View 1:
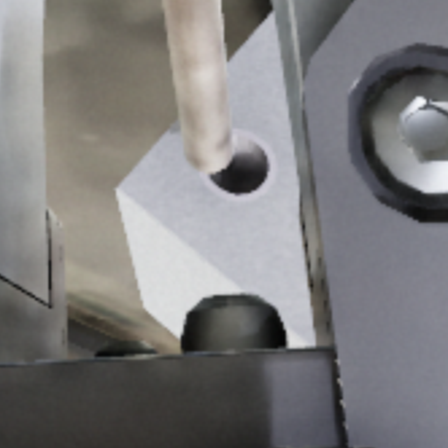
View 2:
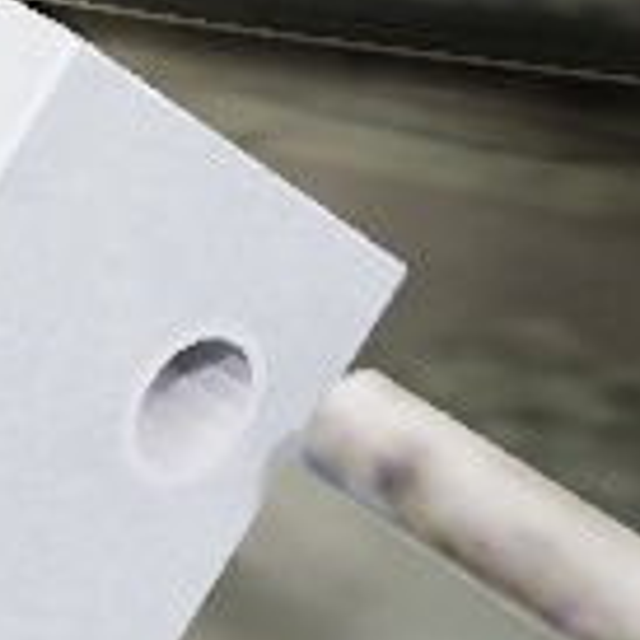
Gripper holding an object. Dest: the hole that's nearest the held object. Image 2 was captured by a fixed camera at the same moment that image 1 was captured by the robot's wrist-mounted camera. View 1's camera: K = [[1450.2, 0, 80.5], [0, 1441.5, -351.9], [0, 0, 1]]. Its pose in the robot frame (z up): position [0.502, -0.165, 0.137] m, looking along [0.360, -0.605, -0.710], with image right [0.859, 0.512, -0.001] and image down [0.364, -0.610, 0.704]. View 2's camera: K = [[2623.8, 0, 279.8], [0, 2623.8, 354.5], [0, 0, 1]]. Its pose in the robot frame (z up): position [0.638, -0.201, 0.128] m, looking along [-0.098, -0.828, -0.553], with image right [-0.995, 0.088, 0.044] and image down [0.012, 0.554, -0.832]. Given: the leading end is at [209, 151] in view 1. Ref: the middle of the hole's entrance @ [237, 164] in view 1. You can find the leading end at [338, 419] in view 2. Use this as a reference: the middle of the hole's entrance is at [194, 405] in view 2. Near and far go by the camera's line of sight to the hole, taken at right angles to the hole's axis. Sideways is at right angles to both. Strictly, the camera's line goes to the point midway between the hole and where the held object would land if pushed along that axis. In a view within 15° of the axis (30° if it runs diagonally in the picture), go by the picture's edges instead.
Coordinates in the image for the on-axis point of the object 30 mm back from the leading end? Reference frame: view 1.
[193, 43]

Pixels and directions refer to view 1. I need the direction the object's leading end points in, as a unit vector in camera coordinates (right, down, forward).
[0.13, 0.71, 0.69]

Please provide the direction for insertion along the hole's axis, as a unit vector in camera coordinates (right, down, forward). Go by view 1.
[0.12, 0.70, 0.70]

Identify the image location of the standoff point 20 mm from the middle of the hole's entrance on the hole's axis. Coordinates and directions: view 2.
[431, 563]

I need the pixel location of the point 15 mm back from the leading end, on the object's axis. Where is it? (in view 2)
[527, 541]

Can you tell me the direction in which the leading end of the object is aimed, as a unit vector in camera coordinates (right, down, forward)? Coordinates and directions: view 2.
[-0.68, -0.44, 0.59]

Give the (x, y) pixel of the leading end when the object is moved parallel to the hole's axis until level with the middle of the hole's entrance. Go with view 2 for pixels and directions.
[241, 357]

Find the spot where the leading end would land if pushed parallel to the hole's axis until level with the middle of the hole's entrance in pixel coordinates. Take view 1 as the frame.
[212, 178]

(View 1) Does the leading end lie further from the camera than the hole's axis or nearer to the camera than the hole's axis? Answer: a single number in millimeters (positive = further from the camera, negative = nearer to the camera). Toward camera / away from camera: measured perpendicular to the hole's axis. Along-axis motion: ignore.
-1.7

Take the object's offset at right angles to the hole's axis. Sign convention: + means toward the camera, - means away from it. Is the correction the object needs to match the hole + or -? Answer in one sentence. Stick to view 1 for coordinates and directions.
The correction is -.

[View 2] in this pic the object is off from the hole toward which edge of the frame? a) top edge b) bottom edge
a

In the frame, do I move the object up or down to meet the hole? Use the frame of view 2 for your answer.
down
